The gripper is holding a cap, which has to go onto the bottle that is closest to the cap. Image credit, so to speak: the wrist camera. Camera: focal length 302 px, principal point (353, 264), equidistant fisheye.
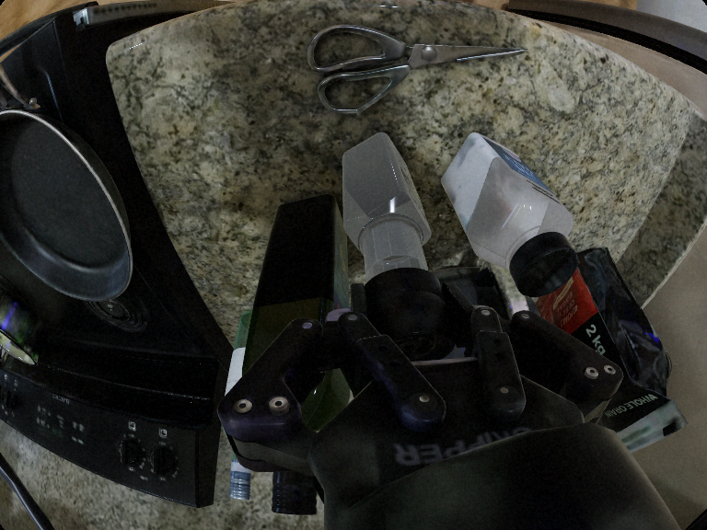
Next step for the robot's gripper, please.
Tilt the cap's back end 3.0° closer to the camera, pivoting on its leading end. Shift the cap 8.5 mm farther from the camera. Then slide it straight on.
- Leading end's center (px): (400, 292)
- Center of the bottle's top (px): (397, 276)
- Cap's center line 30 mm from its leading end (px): (407, 338)
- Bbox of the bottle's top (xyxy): [366, 253, 427, 295]
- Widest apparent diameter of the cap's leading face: 80 px
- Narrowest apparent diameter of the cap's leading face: 46 px
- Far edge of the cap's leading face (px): (404, 313)
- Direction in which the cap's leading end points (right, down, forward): [-0.04, -0.76, 0.65]
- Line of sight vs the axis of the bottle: 49.3°
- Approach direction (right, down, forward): [-0.04, -0.72, 0.69]
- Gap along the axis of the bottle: 20.7 mm
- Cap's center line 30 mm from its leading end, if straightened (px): (408, 337)
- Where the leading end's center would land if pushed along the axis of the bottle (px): (396, 267)
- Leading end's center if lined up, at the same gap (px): (401, 301)
